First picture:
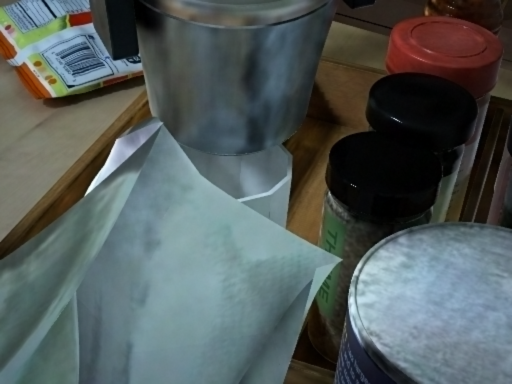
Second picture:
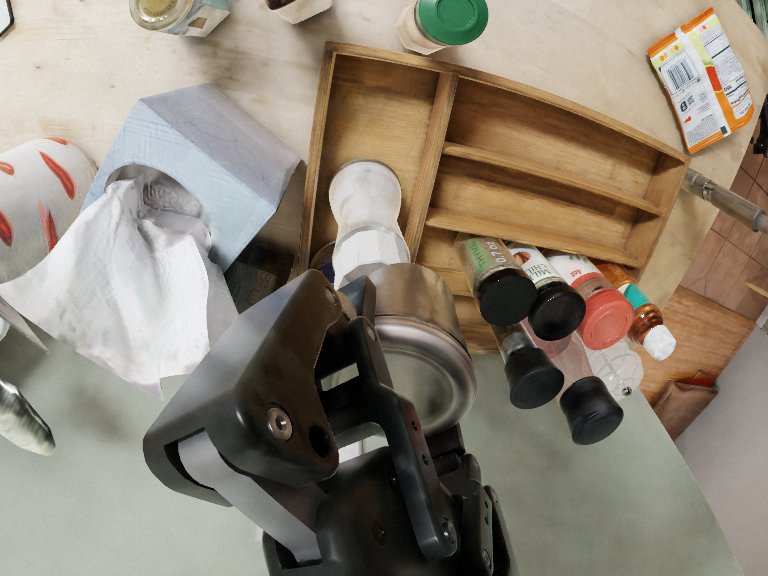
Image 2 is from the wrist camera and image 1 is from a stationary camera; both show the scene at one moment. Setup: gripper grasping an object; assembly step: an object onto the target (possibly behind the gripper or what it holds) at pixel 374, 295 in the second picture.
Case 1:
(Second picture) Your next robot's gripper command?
Tilt the object's back end 11 degrees to the right, pivoting on its leading end. Shift the object 15 mm to the left. Then push it straight on.
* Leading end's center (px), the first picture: [228, 100]
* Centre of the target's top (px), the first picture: [222, 159]
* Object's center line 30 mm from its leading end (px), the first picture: [231, 21]
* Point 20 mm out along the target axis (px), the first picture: [226, 102]
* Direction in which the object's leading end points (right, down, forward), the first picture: [-0.04, 0.68, 0.73]
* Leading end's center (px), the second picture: [405, 304]
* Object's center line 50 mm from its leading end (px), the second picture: [395, 375]
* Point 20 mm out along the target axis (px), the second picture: [377, 318]
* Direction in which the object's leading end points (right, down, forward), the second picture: [0.12, -0.53, 0.84]
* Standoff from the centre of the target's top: 12 mm
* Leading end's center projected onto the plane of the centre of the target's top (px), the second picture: [403, 291]
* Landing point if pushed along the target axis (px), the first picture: [226, 132]
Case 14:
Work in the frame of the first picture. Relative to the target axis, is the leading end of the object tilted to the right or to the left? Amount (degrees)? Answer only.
Right, 2 degrees
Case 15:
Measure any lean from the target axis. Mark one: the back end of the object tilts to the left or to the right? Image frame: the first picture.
left
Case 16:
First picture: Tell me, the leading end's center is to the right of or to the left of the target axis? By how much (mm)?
Right, 1 mm
